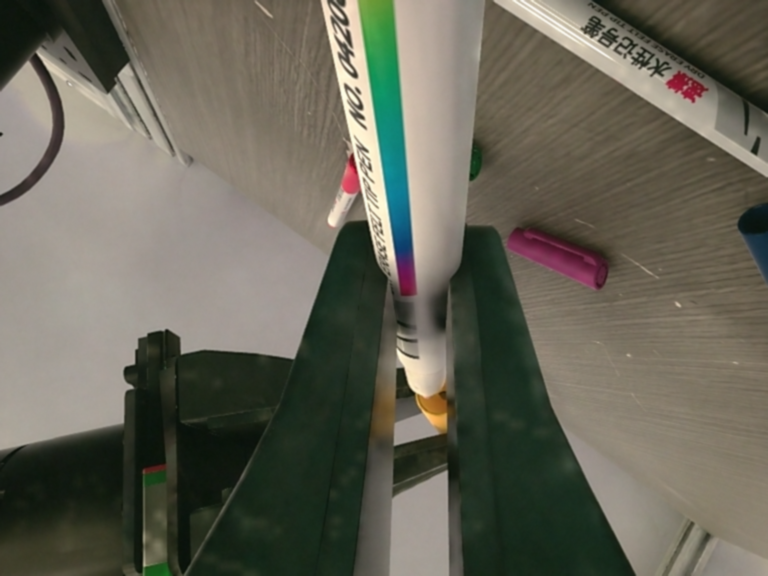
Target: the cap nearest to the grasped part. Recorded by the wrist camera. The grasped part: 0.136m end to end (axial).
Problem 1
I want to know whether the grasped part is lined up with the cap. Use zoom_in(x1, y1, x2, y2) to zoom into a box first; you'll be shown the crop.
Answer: zoom_in(370, 360, 470, 460)
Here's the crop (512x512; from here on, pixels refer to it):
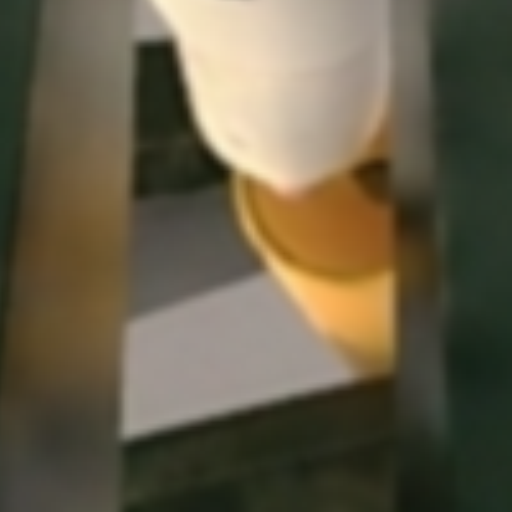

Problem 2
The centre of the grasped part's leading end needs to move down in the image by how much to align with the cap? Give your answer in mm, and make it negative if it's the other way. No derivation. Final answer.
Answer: 0

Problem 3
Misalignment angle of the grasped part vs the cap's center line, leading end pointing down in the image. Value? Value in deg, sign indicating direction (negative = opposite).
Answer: 1

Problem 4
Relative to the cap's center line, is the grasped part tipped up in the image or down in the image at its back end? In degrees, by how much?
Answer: Up, 1°

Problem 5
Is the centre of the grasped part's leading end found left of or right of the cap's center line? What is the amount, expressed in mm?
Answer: Left, 2 mm

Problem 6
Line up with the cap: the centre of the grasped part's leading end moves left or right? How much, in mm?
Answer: Right, 2 mm

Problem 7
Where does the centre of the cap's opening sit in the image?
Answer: [347, 173]

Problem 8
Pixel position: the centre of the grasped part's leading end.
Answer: [294, 178]

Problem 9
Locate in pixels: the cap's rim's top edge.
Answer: [344, 76]

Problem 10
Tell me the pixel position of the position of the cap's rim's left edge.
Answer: [250, 177]

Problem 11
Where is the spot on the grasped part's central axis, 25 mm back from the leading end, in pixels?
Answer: [285, 28]

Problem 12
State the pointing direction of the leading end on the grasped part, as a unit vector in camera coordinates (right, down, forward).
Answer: [0.08, 0.40, 0.91]

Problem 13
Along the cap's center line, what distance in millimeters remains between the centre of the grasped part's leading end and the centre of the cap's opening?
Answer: Can't tell exactly when looking along the axis: probably 0 to 6 mm. A side view would settle it.
